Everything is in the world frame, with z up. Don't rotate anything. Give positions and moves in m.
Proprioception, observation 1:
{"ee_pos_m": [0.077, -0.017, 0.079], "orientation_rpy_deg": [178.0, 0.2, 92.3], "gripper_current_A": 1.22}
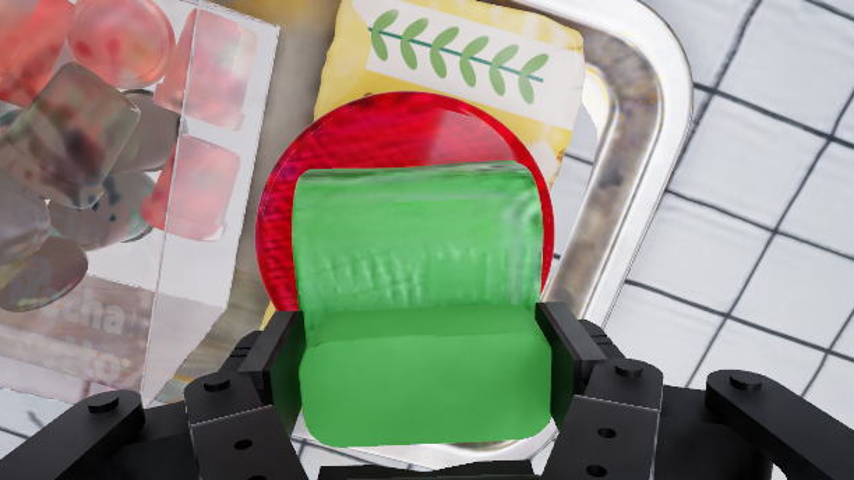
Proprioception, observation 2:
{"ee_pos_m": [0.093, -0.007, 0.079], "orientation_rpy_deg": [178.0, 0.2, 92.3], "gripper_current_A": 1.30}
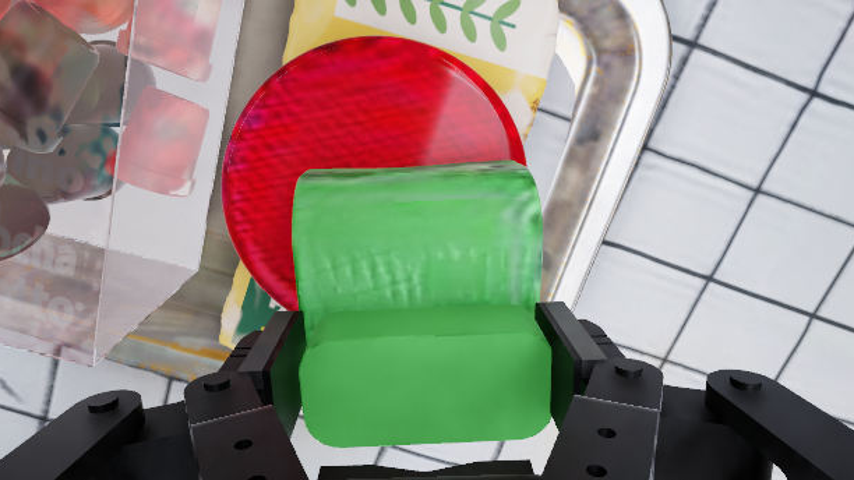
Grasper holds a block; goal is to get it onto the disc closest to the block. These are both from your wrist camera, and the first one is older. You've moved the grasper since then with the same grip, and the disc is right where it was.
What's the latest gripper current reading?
1.30 A
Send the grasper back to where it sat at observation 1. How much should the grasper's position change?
[-0.016, -0.010, 0.000]
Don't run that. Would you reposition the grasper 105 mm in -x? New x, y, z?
[-0.012, -0.007, 0.079]
